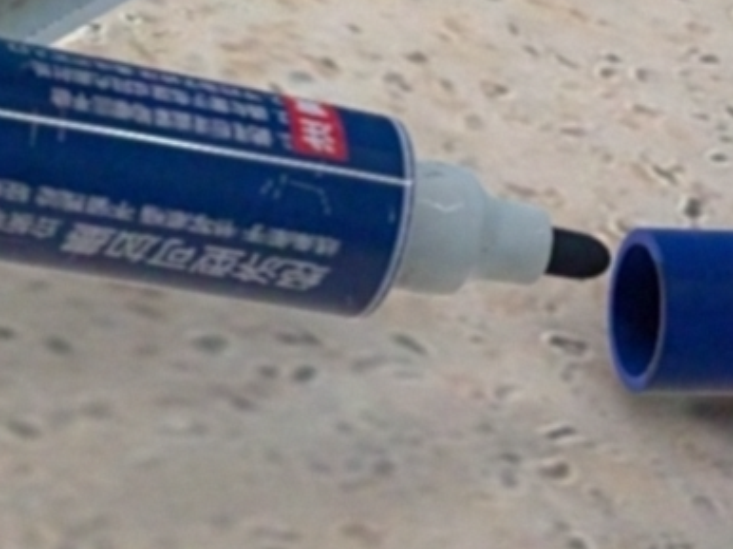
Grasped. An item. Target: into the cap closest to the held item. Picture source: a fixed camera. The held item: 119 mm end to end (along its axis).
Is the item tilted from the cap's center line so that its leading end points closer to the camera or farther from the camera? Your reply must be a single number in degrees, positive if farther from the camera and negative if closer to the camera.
6
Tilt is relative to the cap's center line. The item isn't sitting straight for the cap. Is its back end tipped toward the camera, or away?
Toward
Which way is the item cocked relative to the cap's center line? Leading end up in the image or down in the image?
down
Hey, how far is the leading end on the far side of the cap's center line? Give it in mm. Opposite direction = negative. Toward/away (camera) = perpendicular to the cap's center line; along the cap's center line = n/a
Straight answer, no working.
-2.5
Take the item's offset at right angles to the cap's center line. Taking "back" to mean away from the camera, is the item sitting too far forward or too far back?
too far forward
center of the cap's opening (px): (635, 310)
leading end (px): (610, 261)
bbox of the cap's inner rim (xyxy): [611, 243, 660, 377]
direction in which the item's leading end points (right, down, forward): [0.91, 0.16, 0.39]
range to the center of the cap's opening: 31.5 cm
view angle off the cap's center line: 69 degrees
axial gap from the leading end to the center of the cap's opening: 3.6 mm
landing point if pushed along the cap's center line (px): (646, 262)
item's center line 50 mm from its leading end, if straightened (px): (74, 247)
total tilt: 10 degrees
